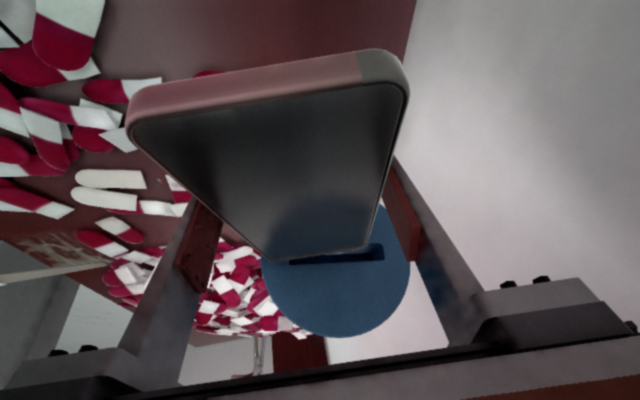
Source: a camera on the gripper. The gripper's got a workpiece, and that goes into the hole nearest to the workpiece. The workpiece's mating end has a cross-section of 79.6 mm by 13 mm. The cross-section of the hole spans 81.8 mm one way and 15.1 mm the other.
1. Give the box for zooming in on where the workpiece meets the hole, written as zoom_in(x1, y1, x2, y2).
zoom_in(230, 20, 560, 350)
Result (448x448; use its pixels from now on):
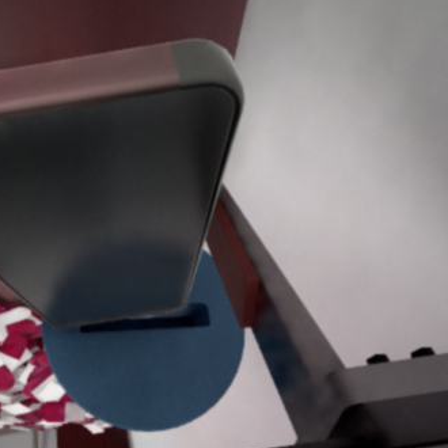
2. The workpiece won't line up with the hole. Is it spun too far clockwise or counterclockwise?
It's spun 4° too far counterclockwise.
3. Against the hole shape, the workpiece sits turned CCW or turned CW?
CCW
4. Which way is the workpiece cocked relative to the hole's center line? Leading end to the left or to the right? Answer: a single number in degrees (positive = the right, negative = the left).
+10
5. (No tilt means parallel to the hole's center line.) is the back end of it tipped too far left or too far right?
left
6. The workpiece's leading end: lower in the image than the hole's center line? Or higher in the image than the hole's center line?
Higher
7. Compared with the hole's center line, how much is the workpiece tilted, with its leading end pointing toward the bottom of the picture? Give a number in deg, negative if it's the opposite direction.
+1
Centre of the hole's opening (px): (145,317)
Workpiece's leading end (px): (118,310)
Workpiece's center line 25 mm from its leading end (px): (114,298)
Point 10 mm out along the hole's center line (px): (147,313)
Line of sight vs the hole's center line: 16 deg
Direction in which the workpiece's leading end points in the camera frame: [0.08, 0.42, 0.90]
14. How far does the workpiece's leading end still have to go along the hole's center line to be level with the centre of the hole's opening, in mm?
Can't tell exactly from this far: about 0 to 23 mm. A closer look would help.
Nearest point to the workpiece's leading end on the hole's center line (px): (147,314)
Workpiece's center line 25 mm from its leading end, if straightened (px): (122,299)
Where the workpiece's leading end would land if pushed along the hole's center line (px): (117,312)
